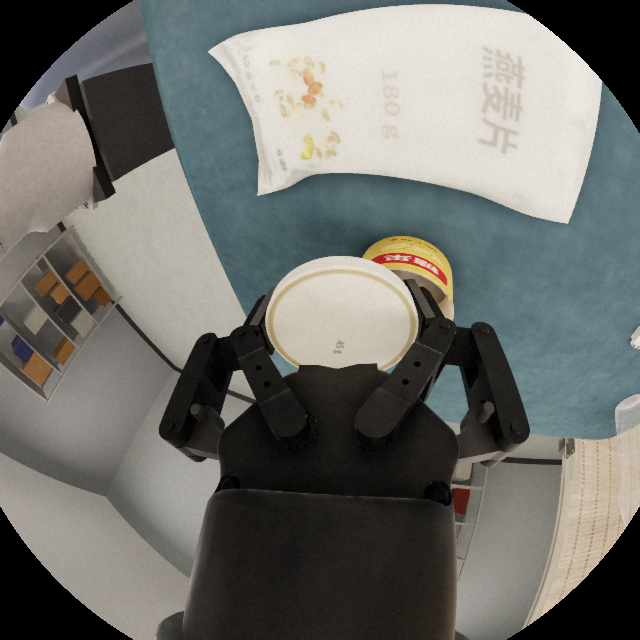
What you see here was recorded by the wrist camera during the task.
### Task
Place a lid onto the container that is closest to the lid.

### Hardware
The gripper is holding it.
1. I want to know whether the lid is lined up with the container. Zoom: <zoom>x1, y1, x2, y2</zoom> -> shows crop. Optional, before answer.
<zoom>170, 120, 550, 500</zoom>
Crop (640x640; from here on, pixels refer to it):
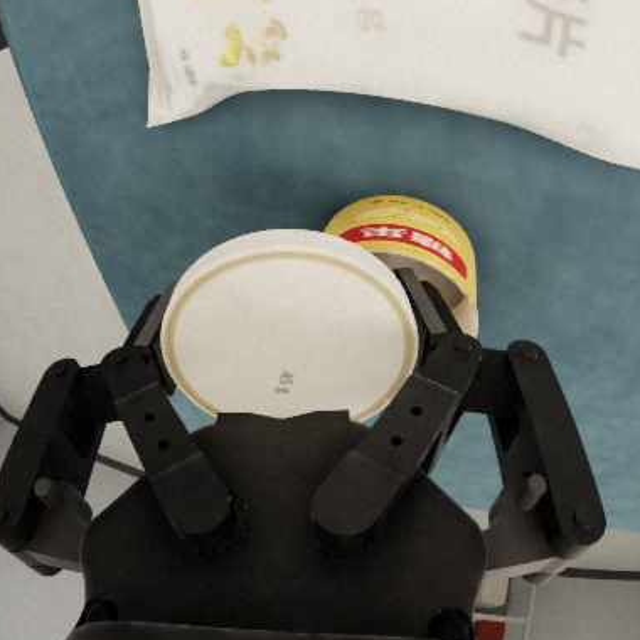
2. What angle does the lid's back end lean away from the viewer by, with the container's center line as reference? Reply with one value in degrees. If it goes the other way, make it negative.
-11
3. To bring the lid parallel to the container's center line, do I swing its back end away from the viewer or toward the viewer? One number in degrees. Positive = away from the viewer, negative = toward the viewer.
+11
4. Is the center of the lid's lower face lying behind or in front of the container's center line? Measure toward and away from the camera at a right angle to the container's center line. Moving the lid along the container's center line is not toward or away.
In front
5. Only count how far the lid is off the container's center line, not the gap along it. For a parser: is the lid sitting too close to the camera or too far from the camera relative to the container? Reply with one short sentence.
It is too close to the camera.
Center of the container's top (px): [385, 324]
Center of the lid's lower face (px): [289, 340]
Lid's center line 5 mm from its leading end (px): [289, 351]
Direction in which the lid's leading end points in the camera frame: [0.09, -0.66, 0.75]
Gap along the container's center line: 35 mm
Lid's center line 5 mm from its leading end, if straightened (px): [284, 353]
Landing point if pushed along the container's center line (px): [317, 268]
